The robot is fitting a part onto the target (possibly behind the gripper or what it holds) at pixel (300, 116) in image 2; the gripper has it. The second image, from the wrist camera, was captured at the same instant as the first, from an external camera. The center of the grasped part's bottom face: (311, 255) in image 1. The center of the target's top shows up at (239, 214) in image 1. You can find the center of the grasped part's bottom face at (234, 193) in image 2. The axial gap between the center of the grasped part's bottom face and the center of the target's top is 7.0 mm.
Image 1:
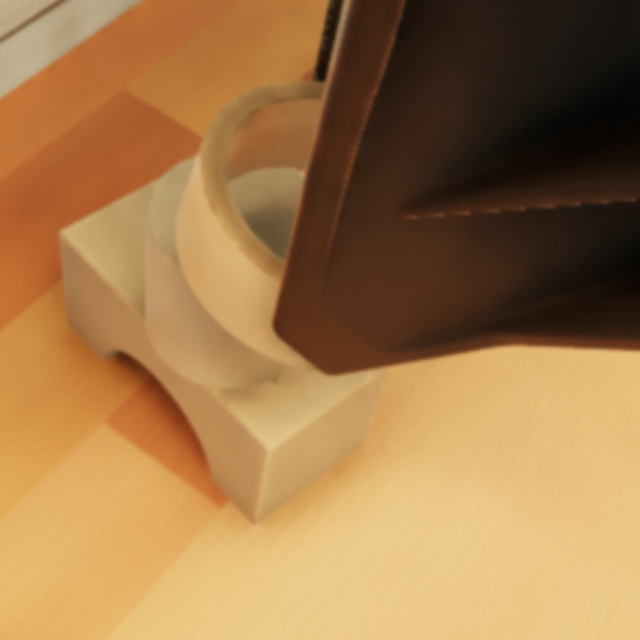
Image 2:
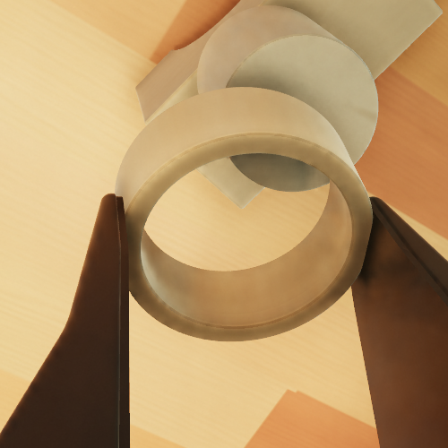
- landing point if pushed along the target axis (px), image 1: (305, 285)
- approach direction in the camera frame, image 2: [-0.18, -0.38, 0.91]
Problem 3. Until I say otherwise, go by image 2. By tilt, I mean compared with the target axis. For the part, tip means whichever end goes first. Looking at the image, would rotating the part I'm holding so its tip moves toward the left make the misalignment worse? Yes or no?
No
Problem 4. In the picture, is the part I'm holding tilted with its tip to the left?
No
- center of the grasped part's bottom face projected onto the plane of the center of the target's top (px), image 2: (227, 178)
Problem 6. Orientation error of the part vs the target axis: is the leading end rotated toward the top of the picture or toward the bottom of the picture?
up
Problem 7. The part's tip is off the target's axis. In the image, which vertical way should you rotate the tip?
Down
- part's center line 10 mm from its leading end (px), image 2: (243, 227)
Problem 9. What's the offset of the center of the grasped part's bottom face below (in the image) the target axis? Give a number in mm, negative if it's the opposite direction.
10.8
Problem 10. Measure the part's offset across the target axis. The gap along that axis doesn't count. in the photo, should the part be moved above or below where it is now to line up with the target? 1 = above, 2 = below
1
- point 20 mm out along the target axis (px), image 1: (249, 118)
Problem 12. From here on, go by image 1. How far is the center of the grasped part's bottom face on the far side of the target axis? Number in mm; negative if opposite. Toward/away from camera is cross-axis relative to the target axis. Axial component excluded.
-12.3
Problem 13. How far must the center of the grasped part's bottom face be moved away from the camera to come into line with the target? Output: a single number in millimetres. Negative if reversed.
12.3
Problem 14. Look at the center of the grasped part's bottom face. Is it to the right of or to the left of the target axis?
right
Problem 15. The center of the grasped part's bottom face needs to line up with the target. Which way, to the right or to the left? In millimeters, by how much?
left, 11.6 mm
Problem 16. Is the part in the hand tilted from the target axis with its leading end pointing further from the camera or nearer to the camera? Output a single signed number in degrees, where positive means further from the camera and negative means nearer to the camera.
0.8
